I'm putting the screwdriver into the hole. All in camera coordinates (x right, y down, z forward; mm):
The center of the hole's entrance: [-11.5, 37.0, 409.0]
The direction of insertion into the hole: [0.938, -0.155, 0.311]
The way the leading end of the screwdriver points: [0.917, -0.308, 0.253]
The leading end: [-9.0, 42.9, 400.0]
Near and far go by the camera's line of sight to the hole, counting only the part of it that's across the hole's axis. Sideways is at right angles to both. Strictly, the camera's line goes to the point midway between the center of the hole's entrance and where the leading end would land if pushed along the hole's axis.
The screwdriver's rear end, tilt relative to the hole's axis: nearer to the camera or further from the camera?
further
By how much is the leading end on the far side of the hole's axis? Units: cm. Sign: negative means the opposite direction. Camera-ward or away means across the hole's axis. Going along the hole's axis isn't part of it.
-0.84
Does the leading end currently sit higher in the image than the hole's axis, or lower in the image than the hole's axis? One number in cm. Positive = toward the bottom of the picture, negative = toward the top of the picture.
+0.71
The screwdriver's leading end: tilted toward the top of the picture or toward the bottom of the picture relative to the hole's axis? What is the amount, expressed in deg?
up, 8.6°
